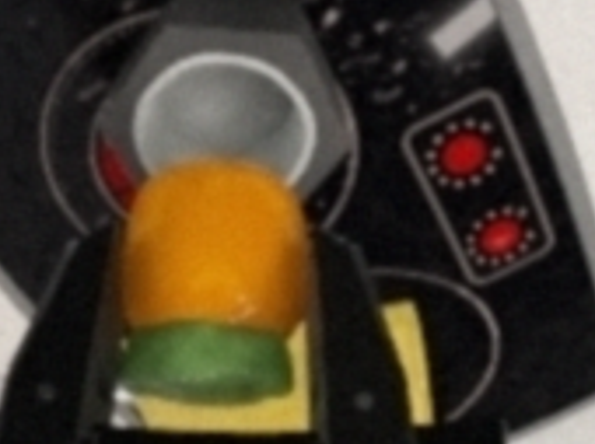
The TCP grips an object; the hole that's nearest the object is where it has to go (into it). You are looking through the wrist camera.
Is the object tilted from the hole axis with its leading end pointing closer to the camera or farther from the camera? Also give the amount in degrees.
Closer, 30 degrees
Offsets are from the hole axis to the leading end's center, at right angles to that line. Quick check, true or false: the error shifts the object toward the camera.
False
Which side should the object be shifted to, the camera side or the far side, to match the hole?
The camera side, 2.9 mm.
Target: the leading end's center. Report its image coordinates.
(220, 186)
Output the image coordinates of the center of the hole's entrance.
(223, 136)
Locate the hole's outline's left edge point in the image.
(142, 127)
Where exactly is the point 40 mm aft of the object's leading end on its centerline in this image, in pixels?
(208, 364)
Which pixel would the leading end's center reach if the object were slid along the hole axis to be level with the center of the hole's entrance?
(224, 146)
